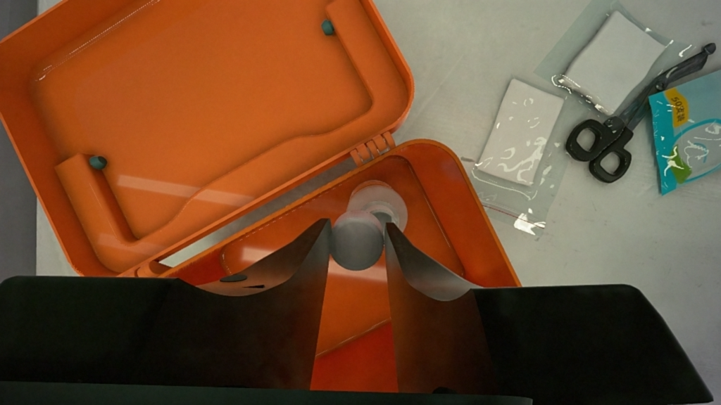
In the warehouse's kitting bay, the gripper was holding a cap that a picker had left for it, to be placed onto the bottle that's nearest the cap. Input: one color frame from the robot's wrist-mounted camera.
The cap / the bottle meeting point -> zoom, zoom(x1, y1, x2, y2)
zoom(310, 170, 440, 300)
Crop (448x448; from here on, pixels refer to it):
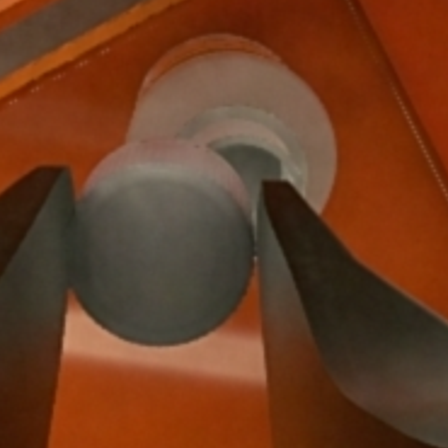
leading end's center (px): (164, 222)
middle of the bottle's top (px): (240, 198)
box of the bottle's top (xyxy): [176, 134, 305, 260]
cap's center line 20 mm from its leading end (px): (158, 257)
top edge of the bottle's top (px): (241, 134)
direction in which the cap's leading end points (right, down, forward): [0.03, -0.13, 0.99]
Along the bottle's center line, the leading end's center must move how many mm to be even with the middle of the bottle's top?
Can't tell exactly when looking along the axis: probably 15 to 35 mm. A side view would help.
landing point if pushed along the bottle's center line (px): (165, 196)
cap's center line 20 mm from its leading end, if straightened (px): (162, 258)
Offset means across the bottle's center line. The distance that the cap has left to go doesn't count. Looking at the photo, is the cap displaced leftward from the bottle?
Yes
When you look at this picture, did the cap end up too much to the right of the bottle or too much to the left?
left
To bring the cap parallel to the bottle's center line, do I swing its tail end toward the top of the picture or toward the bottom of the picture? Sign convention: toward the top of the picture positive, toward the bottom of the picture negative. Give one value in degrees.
-0.4
